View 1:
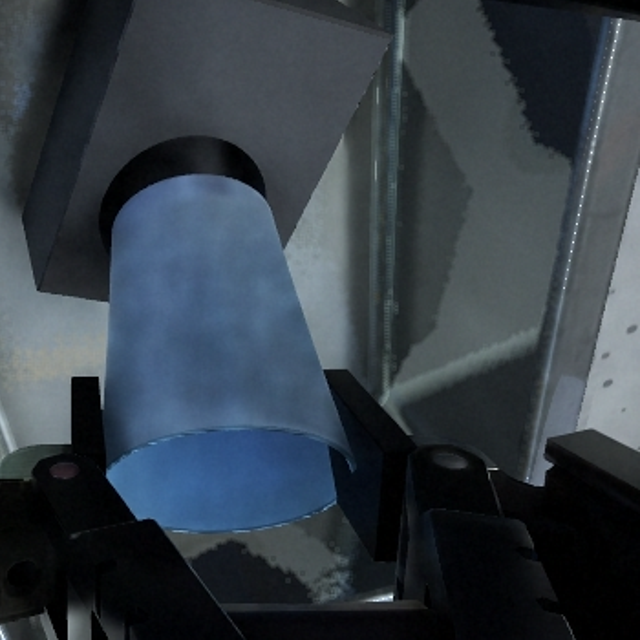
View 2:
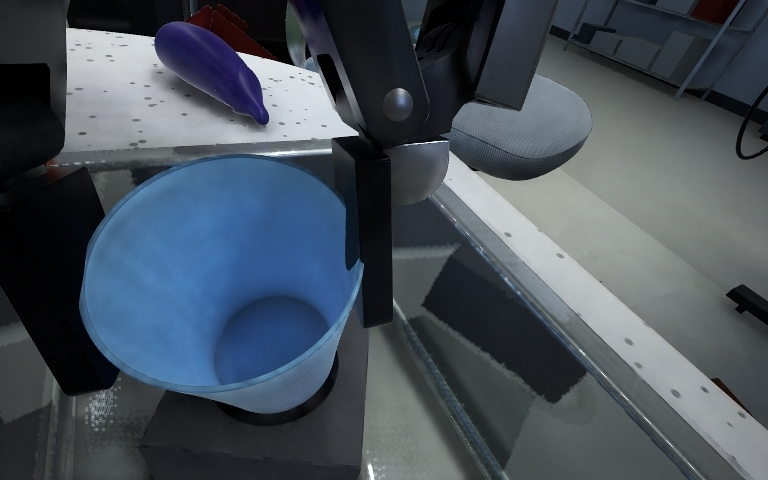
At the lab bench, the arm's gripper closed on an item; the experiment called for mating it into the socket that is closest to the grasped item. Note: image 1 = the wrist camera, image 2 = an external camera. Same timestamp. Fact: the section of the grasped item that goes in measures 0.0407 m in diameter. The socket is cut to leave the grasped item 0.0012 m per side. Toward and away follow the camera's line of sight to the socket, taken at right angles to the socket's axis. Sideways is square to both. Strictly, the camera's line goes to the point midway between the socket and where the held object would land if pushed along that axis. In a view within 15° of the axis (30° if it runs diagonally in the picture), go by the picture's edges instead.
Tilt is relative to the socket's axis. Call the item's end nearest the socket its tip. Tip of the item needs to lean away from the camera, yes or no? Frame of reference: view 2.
No

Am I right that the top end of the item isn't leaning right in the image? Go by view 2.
Yes

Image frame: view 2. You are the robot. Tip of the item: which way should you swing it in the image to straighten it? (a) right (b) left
b
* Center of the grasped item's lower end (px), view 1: [191, 228]
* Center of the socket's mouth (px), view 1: [183, 214]
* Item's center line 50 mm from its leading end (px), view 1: [214, 410]
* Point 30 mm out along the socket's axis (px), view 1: [220, 281]
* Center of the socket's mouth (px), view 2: [275, 362]
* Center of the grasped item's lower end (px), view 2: [275, 350]
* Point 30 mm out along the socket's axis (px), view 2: [276, 305]
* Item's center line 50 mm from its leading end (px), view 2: [247, 289]
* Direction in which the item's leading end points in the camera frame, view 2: [-0.12, 0.51, 0.85]
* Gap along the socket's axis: 7.0 mm
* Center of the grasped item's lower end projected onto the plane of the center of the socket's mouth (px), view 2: [275, 362]
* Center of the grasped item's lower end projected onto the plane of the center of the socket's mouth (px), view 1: [183, 214]
